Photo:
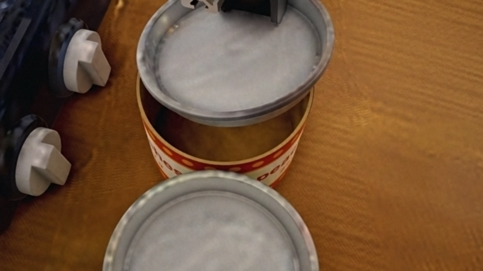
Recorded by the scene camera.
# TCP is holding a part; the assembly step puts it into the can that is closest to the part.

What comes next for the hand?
Swing the part's upper end 10° right and 13° towards the camera, pivoting on its lower end. Shift the part 4.0 mm left and 2.3 mm towards the camera. Then guide it straight in.
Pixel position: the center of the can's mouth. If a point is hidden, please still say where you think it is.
(225, 82)
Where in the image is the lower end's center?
(237, 58)
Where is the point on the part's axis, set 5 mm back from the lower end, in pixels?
(235, 47)
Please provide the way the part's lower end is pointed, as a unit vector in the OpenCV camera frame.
[0.13, 0.58, 0.80]
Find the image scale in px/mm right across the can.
2.7
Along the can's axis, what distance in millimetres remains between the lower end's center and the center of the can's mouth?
14.0 mm
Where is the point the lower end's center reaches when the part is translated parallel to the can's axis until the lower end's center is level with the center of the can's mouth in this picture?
(236, 77)
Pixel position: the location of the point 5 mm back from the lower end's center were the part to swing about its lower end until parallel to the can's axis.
(237, 50)
